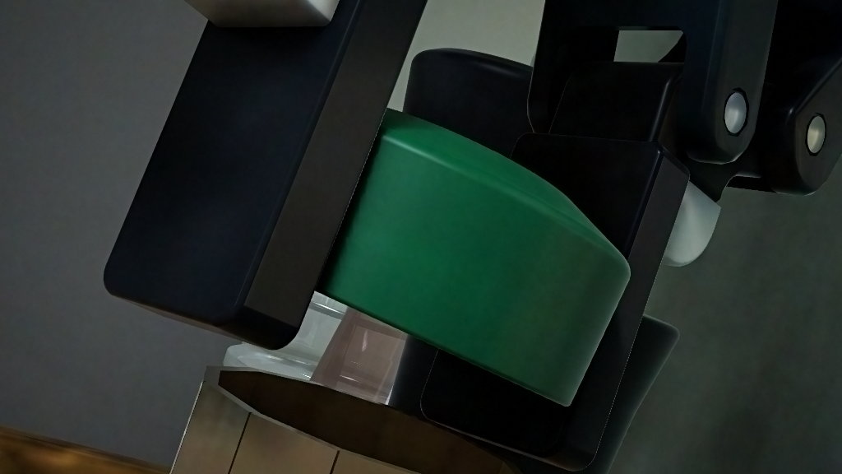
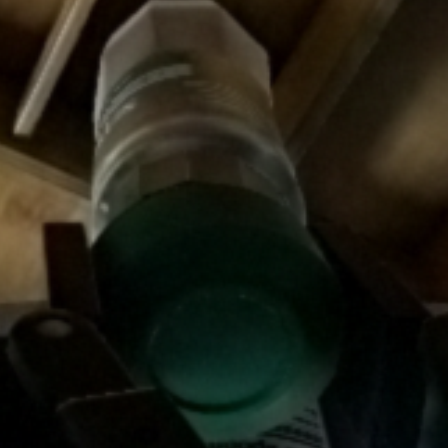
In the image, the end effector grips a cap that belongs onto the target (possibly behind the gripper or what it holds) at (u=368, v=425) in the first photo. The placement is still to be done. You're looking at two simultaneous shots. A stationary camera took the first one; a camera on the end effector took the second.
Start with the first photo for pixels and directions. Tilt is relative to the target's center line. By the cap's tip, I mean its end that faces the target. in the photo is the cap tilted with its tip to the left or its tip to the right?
left
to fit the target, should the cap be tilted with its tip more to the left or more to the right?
right
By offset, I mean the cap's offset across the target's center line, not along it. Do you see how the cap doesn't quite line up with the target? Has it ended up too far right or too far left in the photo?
It's ended up too far left.
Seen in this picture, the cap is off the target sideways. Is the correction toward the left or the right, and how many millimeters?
Toward the right, 1.8 mm
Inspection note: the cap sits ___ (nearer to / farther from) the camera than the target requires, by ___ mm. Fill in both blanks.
Farther from, 0.9 mm
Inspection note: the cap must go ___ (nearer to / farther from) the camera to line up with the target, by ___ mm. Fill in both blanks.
Nearer to, 0.9 mm
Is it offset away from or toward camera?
Away
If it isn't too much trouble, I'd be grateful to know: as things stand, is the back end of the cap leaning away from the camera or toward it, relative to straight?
Away
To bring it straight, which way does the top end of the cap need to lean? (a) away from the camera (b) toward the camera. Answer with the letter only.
b
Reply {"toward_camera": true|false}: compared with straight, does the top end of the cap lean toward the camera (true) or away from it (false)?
{"toward_camera": false}
